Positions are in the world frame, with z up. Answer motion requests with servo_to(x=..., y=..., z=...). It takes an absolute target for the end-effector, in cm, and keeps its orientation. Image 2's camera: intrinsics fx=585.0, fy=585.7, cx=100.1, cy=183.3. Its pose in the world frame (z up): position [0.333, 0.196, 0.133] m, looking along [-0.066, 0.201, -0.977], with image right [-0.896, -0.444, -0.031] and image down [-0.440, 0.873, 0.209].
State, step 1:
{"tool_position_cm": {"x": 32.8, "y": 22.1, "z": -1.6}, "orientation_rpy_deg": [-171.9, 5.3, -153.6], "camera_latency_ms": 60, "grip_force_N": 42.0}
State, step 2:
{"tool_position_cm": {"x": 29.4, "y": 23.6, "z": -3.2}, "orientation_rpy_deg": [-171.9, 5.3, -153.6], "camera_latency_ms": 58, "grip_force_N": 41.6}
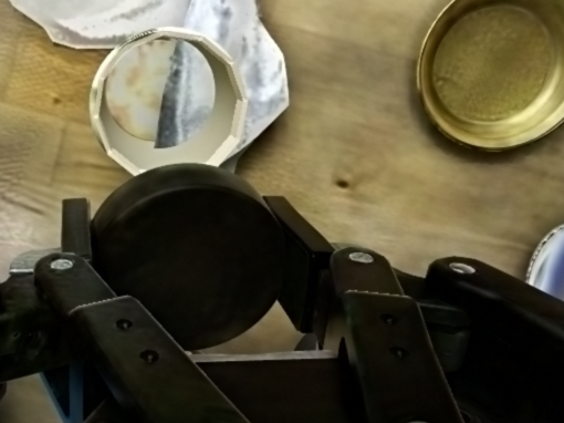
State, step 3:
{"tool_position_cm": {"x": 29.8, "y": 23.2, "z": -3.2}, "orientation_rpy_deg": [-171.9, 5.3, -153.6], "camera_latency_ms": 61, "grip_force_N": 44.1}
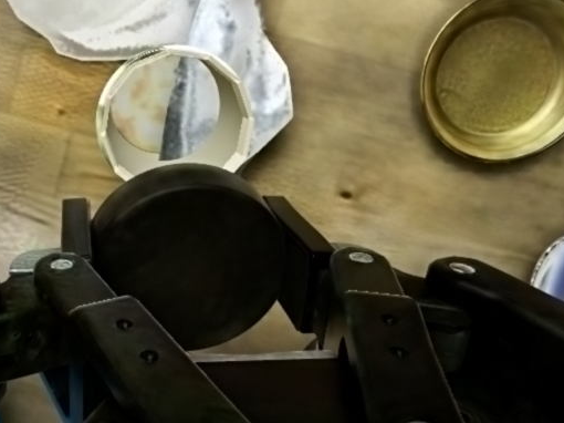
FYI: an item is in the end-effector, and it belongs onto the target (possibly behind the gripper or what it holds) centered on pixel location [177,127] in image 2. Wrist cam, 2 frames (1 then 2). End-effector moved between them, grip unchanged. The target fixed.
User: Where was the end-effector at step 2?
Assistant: {"x": 29.4, "y": 23.6, "z": -3.2}
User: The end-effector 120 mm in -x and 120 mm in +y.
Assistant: servo_to(x=17.8, y=35.2, z=-3.2)
